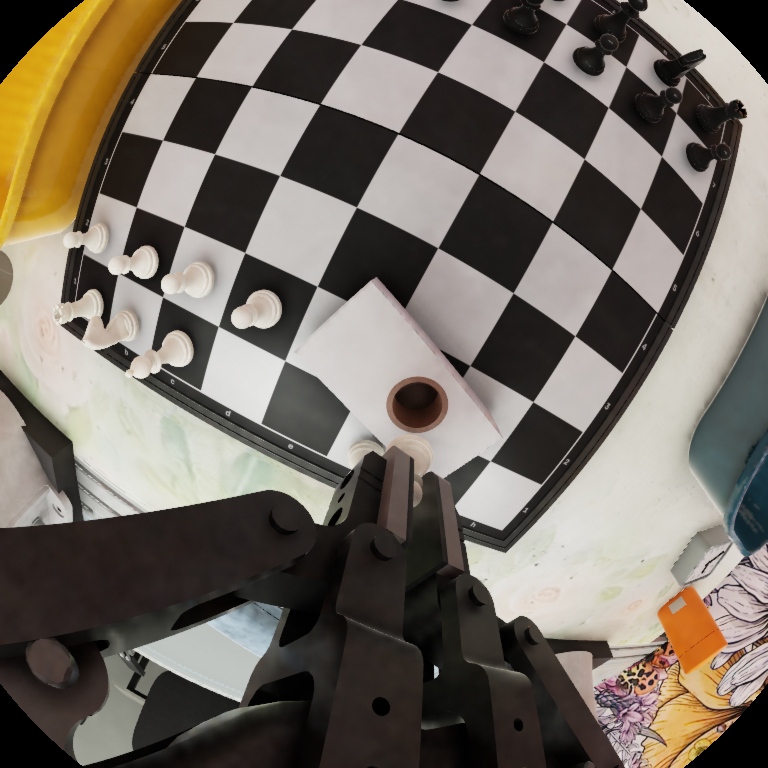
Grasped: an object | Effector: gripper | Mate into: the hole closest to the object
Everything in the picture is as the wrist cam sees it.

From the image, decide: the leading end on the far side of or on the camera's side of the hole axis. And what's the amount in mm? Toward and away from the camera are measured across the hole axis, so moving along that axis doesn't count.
12 mm to the far side

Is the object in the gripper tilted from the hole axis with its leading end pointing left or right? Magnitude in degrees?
1° right

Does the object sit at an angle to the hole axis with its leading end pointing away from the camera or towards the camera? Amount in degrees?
0°

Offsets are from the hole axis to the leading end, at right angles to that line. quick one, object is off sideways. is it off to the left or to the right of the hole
to the left

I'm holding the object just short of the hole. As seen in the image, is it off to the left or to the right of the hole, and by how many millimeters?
To the left, 4 mm

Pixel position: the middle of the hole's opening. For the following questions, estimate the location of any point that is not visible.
(417, 405)

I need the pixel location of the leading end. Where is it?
(409, 453)

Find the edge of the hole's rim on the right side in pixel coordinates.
(442, 404)

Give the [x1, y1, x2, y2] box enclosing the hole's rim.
[392, 382, 442, 428]

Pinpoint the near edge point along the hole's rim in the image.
(416, 382)

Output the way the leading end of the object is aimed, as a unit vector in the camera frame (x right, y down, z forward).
[0.08, -0.35, 0.93]

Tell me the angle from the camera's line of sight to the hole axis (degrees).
25

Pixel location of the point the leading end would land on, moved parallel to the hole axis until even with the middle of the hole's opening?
(408, 434)
